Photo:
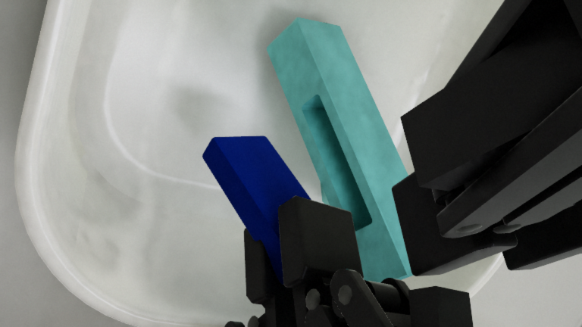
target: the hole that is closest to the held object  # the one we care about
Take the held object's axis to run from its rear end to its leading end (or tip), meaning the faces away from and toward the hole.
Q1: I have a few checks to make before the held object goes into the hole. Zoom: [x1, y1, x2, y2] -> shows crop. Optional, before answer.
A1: [180, 27, 480, 327]
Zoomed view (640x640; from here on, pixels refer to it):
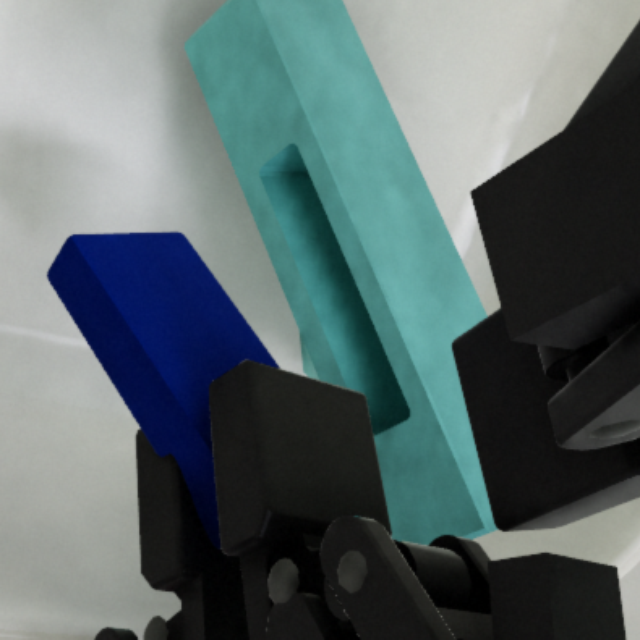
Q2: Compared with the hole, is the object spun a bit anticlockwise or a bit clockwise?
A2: anticlockwise
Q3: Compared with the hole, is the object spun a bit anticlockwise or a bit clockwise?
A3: anticlockwise
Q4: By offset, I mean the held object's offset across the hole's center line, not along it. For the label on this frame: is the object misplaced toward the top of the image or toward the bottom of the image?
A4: Bottom
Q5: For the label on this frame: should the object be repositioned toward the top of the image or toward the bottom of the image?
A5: Top
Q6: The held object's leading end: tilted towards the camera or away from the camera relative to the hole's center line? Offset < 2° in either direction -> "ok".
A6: ok
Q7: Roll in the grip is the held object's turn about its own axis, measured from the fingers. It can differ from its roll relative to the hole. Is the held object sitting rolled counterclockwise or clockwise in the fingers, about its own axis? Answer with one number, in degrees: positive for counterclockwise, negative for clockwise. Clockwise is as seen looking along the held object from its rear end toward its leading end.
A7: 16
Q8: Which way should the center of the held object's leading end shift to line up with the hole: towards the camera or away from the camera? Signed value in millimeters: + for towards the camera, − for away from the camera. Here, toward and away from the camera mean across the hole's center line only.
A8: -0.5
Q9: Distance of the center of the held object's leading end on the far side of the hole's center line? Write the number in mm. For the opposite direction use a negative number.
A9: -0.5
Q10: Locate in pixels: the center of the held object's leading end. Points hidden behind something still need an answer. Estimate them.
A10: (252, 365)
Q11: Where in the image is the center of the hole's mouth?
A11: (330, 286)
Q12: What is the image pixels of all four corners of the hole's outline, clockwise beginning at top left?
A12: (257, 170), (294, 140), (413, 417), (368, 439)
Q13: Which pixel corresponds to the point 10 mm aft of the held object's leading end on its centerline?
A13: (196, 374)
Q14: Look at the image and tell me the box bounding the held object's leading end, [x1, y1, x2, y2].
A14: [157, 228, 364, 517]
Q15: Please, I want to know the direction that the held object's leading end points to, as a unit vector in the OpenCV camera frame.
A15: [0.69, -0.06, 0.72]
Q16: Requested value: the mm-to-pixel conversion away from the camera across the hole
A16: 5.5
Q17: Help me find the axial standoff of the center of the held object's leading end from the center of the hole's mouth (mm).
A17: 18.4
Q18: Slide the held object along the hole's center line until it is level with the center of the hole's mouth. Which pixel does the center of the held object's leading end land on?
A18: (341, 351)
